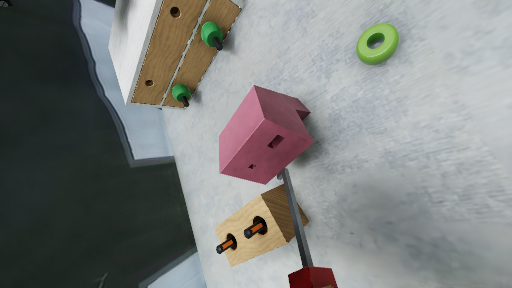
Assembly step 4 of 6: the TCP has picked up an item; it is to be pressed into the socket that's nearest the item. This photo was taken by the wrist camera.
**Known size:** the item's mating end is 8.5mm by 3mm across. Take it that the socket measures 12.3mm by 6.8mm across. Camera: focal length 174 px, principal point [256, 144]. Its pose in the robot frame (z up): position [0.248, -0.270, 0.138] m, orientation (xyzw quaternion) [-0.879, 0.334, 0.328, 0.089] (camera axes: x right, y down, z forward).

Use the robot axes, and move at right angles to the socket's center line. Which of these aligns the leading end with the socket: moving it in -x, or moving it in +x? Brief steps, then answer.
Move right ≈ 2.3 mm, along [0.79, -0.30, -0.54]
Move away from the camera ≈ 0.5 mm, along [-0.62, -0.38, -0.69]
x: 2.3 × 0.79 + 0.5 × -0.62 = 1.5 mm
So: +x
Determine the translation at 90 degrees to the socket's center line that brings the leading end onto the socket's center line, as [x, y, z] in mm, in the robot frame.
[1.5, -0.9, -1.6]
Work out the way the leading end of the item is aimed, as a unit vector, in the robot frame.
[0.00, 0.82, -0.57]
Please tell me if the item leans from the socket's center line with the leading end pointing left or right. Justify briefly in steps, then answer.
Leading end at [282, 171]
50 mm back along its center line: [304, 273]
If it were straight, that would be at [314, 273]
The difference has a component of 8.9 px left
At about 2.56 px/mm, that's 8.9 / 2.56 = 3.5 mm
Its tail end leans asin(3.5 / 50) = 4° that way, so its leading end points right
So: Right
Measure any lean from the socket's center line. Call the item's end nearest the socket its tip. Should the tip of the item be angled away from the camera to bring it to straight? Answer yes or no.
no
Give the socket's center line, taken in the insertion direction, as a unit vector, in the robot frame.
[0.00, 0.88, -0.48]
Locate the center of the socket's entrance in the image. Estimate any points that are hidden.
[275, 142]
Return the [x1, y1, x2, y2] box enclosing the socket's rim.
[266, 134, 285, 149]
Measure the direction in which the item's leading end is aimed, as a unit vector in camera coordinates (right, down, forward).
[-0.07, -0.66, 0.75]
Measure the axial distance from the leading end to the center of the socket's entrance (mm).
25.5
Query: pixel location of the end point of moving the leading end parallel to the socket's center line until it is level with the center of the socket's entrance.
[272, 142]
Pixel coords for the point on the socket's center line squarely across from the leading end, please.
[285, 171]
